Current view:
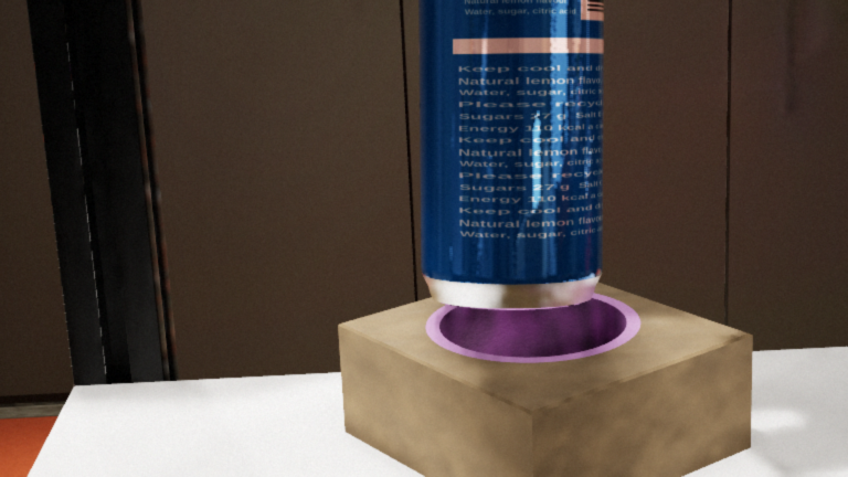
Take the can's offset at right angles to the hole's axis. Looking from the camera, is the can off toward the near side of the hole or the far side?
Near side
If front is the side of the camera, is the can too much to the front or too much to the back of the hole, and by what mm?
Too much to the front, 3.5 mm.
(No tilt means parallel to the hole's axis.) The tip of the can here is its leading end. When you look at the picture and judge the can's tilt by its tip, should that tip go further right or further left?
The tip should go further right.
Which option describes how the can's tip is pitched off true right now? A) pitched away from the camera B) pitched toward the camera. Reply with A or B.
B
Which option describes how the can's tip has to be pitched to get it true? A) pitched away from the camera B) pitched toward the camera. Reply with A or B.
A
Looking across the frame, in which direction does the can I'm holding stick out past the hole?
To the left.
